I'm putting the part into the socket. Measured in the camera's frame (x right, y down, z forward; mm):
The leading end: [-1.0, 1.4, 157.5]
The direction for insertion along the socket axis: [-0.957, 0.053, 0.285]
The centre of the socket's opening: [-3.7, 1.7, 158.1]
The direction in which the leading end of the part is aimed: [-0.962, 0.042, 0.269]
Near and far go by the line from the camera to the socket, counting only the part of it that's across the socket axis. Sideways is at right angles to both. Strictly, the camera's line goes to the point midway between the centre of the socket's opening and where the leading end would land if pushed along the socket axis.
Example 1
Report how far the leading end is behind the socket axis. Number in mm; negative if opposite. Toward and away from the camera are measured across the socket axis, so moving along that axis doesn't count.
0.1

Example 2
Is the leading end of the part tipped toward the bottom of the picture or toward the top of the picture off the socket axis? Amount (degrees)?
up, 0.6°

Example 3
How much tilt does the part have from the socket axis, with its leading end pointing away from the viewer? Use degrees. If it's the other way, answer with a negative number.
-0.9

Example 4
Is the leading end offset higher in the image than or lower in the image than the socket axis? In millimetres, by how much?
higher, 0.2 mm
